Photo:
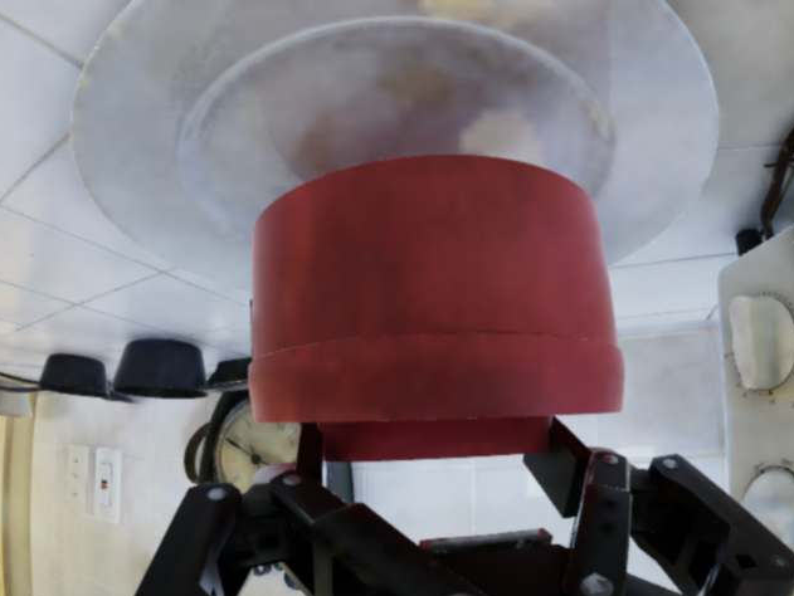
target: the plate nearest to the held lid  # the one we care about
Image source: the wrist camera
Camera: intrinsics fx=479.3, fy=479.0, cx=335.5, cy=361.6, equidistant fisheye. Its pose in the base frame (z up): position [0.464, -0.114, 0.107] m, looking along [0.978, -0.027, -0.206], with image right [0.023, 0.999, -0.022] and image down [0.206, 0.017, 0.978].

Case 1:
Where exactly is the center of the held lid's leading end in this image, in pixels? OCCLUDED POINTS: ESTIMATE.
(425, 239)
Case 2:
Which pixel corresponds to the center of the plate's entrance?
(397, 207)
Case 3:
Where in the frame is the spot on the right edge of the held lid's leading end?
(587, 236)
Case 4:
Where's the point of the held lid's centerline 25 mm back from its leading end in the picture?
(430, 310)
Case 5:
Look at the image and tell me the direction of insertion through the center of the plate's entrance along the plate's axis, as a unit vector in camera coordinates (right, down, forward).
[0.02, -0.98, 0.21]
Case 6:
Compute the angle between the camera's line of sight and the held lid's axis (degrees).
70
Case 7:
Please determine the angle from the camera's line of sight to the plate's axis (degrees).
60
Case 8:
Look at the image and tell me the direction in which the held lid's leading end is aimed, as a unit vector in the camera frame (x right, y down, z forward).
[-0.02, -0.99, 0.11]
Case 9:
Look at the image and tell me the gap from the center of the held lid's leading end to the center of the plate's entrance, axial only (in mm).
7.4
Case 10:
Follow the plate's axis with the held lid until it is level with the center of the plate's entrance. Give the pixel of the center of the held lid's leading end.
(424, 221)
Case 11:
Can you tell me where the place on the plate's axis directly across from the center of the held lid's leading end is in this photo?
(398, 226)
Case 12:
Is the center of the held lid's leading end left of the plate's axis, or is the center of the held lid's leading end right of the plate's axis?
Right
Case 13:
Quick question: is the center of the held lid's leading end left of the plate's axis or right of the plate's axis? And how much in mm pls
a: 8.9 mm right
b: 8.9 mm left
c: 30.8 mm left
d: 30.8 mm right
a
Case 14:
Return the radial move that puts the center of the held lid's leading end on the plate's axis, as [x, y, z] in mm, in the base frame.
[-8.8, -10.3, 0.0]
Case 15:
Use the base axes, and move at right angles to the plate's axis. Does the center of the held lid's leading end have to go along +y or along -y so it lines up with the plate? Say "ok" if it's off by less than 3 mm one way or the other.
-y
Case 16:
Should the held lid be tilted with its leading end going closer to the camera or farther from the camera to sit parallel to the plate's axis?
Farther
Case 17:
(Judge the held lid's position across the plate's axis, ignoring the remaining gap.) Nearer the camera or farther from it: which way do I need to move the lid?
Nearer the camera.
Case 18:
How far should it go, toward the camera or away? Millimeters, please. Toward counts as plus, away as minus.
+10.2 mm
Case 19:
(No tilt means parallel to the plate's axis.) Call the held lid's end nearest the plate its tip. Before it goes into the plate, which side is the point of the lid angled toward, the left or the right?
It's angled toward the left.
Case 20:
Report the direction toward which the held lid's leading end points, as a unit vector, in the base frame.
[-0.10, -0.04, -0.99]
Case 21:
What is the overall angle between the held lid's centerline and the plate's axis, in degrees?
6
